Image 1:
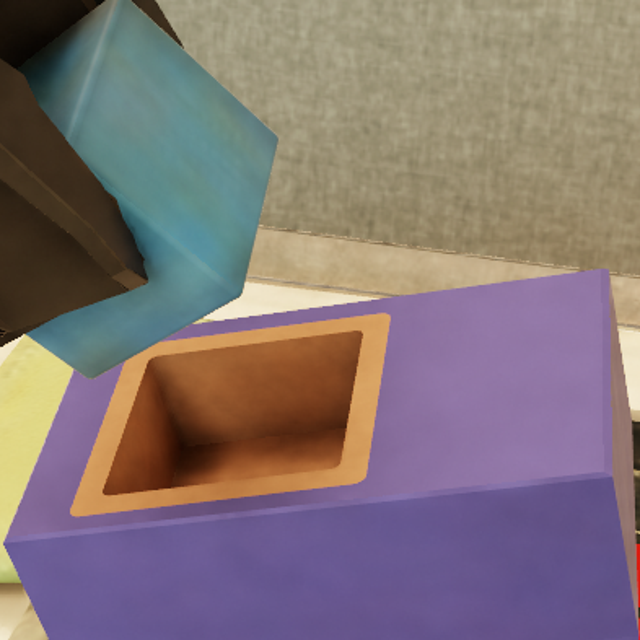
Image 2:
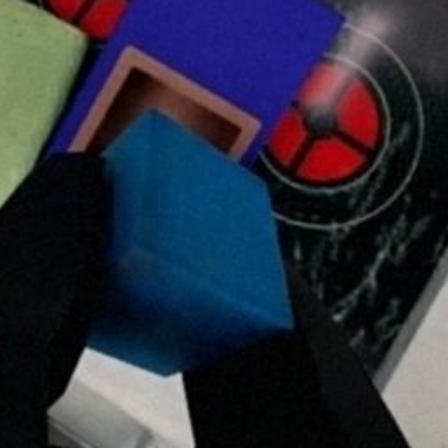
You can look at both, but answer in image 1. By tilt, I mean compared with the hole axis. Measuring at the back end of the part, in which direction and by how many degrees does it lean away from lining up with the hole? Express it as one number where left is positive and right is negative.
+30°

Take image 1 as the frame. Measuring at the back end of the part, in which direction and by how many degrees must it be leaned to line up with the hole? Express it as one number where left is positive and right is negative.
-30°

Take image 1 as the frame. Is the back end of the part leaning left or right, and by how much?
Left, 30°

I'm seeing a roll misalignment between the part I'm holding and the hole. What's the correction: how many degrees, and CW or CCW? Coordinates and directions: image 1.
9° CCW

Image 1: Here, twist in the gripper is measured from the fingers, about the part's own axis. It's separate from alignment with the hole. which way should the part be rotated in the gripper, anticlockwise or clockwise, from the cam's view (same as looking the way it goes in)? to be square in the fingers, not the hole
anticlockwise

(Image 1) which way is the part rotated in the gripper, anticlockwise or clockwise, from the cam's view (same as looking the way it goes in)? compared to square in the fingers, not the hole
clockwise
